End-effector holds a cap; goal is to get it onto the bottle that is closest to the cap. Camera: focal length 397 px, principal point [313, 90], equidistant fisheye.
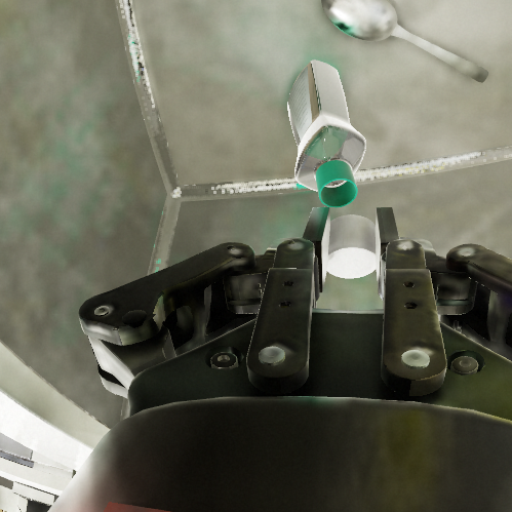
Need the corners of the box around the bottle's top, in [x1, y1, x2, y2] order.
[319, 178, 357, 207]

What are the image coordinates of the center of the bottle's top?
[338, 193]

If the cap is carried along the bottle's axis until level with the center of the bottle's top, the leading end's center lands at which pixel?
[338, 187]

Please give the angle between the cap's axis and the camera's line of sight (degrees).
50

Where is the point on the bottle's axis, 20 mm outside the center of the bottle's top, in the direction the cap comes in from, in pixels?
[345, 220]

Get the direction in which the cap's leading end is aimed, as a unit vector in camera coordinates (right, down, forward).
[0.04, -0.49, 0.87]

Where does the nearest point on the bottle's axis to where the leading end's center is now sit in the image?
[349, 238]

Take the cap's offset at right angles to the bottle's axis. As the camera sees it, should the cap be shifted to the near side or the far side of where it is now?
the far side

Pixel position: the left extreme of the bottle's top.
[319, 198]

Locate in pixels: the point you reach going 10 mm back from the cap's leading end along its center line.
[350, 249]

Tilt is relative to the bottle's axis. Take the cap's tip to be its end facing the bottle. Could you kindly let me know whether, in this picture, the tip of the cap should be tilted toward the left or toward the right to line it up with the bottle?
The tip should be tilted toward the left.

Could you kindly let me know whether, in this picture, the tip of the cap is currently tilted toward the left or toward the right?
The tip is tilted toward the right.
